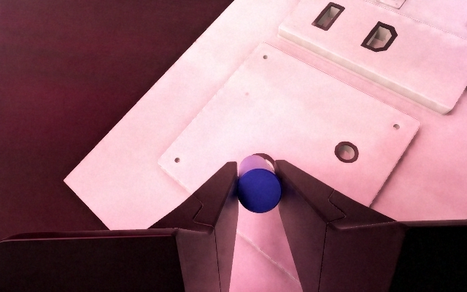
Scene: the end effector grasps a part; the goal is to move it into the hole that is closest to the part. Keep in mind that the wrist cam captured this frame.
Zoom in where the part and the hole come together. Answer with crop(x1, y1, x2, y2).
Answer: crop(200, 90, 340, 230)
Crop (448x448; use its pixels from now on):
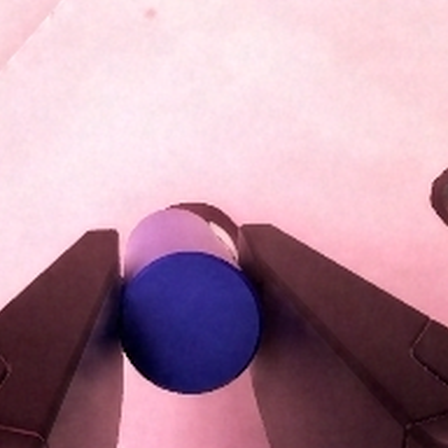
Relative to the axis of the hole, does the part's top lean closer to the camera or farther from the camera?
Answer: Closer
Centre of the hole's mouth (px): (189, 262)
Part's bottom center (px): (172, 255)
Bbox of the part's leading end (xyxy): [125, 208, 220, 302]
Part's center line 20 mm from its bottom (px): (177, 275)
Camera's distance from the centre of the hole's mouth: 14.8 cm
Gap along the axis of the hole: 7.4 mm
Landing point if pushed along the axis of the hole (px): (175, 266)
